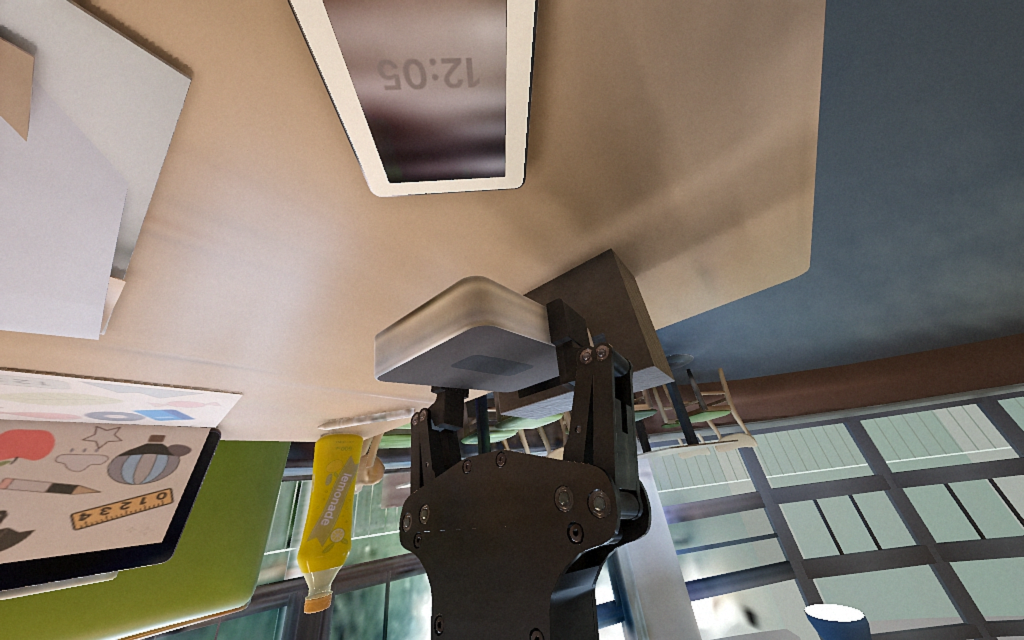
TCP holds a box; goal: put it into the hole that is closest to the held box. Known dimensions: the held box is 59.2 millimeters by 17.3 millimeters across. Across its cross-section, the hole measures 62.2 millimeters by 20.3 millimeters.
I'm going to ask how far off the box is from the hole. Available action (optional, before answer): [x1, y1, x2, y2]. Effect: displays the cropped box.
[370, 210, 660, 500]
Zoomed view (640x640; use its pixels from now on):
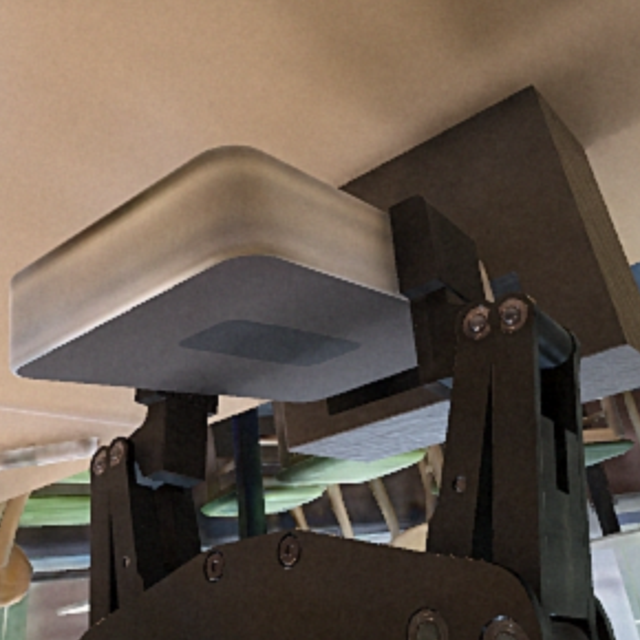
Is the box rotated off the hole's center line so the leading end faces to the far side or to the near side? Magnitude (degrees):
Far side, 3°
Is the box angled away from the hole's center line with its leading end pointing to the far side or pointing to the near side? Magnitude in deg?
Far side, 3°
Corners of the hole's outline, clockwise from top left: [319, 348], [515, 270], [538, 347], [328, 416]
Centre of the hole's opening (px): [416, 347]
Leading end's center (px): [394, 338]
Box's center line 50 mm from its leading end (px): [264, 307]
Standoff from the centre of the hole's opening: 11 mm
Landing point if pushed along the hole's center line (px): [416, 347]
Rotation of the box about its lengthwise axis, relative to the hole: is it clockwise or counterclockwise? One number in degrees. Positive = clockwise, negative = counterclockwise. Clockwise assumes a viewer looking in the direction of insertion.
0
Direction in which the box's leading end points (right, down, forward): [0.60, 0.23, 0.76]
